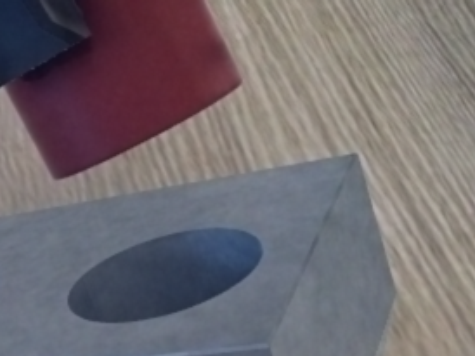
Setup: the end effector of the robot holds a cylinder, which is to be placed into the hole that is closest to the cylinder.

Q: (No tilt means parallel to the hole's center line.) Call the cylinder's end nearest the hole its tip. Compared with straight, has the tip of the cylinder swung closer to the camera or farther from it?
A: closer
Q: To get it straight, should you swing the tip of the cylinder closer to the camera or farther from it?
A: farther
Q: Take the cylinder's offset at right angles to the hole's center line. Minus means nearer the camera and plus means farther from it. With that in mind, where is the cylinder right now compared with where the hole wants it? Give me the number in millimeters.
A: -5.6 mm
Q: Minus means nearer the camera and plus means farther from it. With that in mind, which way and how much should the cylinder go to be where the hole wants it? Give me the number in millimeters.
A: +5.6 mm
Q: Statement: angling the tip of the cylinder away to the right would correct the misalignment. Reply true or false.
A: false
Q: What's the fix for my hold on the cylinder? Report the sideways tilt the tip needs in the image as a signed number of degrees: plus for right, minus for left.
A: -8°
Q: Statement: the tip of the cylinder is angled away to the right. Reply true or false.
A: true
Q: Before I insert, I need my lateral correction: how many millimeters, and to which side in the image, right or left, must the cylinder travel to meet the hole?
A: 6.6 mm, left
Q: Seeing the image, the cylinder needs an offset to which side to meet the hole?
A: The left
